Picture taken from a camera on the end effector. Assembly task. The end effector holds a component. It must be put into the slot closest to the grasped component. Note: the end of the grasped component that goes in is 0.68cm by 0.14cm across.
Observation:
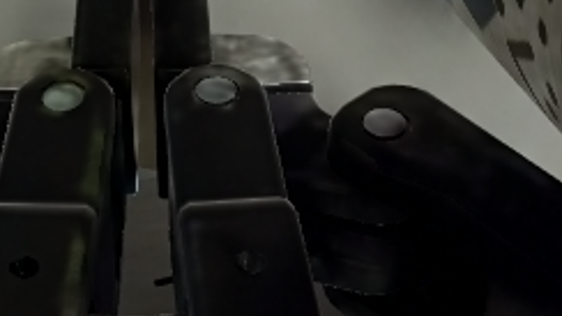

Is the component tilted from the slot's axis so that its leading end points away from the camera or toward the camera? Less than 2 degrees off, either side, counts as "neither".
away

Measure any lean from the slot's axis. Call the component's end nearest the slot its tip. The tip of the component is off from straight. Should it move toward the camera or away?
toward

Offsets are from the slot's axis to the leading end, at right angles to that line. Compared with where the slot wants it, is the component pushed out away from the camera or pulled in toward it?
Pushed out

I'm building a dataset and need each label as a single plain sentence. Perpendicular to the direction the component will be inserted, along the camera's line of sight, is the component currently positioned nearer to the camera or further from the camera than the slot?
It is positioned further from the camera.

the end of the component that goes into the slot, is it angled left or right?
left

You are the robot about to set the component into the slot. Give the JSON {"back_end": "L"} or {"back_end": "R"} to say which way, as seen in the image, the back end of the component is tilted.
{"back_end": "R"}

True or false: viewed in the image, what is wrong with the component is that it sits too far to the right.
False

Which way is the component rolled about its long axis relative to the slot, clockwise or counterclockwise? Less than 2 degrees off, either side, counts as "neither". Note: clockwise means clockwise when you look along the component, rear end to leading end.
clockwise

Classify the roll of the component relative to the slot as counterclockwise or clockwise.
clockwise

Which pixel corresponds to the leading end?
(152, 168)

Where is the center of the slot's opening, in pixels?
(178, 277)

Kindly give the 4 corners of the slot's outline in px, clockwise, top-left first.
(152, 280), (200, 268), (204, 275), (155, 287)

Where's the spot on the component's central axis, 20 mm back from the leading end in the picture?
(148, 47)

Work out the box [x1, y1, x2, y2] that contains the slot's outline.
[152, 268, 204, 287]

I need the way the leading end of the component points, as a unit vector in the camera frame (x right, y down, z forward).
[0.04, 0.92, 0.39]

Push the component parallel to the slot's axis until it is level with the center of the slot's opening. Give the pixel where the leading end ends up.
(172, 272)

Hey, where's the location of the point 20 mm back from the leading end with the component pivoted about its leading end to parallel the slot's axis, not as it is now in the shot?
(128, 45)
